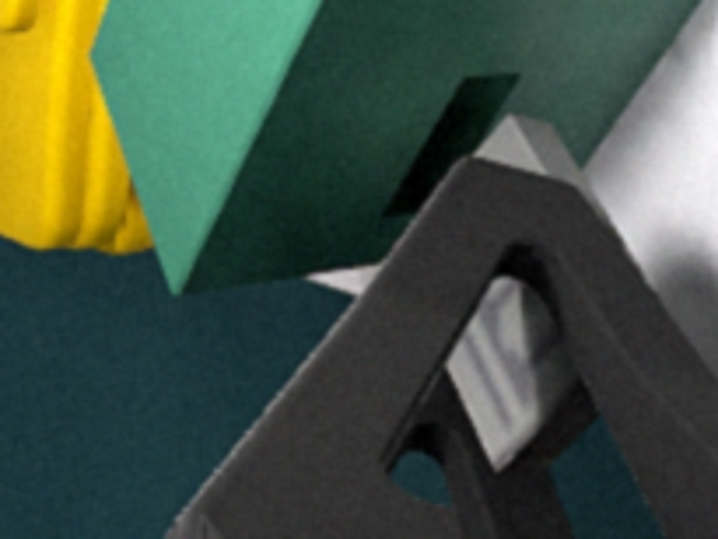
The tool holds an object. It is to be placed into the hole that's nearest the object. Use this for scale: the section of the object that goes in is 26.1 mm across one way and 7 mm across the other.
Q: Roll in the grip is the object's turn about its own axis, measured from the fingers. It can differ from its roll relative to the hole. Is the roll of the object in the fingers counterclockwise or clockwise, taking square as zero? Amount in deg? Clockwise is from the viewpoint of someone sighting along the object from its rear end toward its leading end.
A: Clockwise, 16 degrees
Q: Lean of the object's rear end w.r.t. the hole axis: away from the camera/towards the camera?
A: Towards
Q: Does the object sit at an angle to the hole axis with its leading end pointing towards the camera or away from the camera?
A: Away
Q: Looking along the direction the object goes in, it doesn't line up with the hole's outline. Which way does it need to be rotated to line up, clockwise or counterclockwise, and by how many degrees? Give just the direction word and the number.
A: counterclockwise 16
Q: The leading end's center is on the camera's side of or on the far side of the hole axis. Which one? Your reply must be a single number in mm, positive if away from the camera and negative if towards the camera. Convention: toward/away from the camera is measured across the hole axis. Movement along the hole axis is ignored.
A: 2.8
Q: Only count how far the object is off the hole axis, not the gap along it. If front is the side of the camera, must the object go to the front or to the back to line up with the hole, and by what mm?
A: To the front, 2.8 mm.
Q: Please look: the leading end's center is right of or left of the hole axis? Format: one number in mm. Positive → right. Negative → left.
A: 0.1
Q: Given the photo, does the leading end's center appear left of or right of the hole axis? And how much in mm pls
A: Right, 0.1 mm
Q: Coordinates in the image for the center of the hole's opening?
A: (449, 147)
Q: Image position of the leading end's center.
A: (469, 185)
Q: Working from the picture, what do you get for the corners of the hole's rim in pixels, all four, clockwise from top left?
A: (463, 77), (523, 72), (436, 210), (379, 218)
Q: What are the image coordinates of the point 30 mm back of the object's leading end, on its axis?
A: (570, 388)
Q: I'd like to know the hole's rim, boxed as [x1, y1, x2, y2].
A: [379, 72, 523, 218]
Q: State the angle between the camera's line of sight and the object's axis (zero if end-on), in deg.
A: 57 degrees
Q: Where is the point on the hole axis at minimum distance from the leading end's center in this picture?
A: (463, 176)
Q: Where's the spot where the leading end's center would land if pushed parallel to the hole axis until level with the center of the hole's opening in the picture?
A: (454, 157)
